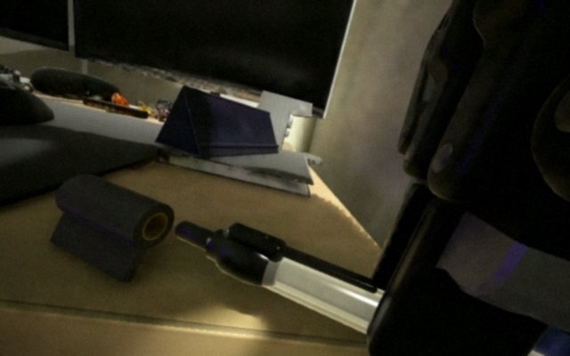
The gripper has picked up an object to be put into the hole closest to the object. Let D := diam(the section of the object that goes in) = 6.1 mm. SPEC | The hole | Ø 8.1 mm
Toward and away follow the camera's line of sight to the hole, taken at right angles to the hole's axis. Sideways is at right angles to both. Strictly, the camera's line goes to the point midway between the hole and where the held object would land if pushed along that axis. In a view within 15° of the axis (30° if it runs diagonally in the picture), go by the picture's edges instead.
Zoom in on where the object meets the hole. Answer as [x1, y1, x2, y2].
[120, 170, 270, 320]
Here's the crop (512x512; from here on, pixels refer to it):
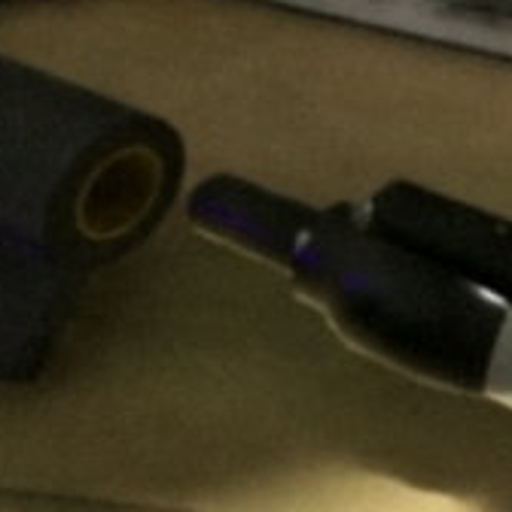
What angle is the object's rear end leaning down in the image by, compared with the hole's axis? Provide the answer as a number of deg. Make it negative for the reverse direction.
0
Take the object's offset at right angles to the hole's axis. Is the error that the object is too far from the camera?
Yes
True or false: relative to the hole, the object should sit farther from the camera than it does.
False
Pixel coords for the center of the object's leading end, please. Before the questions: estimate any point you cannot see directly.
(203, 196)
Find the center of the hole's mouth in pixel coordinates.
(121, 192)
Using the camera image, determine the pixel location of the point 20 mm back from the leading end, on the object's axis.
(382, 274)
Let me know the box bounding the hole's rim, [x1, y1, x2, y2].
[81, 151, 157, 233]
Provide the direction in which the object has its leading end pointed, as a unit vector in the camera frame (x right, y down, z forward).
[-0.92, -0.28, 0.27]
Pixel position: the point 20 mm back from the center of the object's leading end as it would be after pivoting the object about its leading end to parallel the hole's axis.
(383, 272)
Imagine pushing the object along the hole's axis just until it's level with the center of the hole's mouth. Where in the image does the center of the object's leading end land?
(142, 170)
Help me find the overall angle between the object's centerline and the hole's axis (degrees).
0
